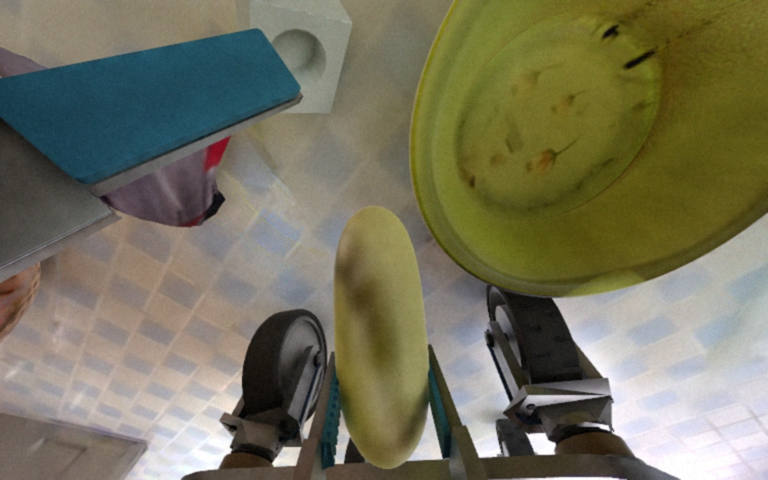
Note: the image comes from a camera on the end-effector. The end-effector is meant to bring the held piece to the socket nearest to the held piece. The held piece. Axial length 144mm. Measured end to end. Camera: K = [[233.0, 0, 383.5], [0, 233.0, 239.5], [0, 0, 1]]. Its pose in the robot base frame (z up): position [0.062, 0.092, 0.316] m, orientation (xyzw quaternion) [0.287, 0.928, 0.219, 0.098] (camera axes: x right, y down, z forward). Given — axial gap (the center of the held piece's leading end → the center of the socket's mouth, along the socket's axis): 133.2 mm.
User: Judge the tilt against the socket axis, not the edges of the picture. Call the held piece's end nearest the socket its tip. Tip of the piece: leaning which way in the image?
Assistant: Right
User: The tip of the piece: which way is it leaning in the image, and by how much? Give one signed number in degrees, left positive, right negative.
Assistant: -22°
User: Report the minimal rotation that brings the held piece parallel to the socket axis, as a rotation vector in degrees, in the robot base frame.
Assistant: [-8, -12, 17]
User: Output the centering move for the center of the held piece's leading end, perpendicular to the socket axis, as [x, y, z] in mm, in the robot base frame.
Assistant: [-0.5, -0.3, 0.4]
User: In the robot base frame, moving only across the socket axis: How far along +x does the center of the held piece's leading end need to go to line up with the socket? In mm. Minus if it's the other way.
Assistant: -0.5
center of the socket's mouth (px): (298, 62)
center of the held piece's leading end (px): (372, 207)
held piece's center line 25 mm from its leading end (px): (374, 244)
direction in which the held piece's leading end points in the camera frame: [-0.08, -0.98, 0.20]
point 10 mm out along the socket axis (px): (302, 72)
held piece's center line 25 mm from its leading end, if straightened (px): (389, 240)
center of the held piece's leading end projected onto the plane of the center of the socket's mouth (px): (298, 63)
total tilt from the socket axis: 22°
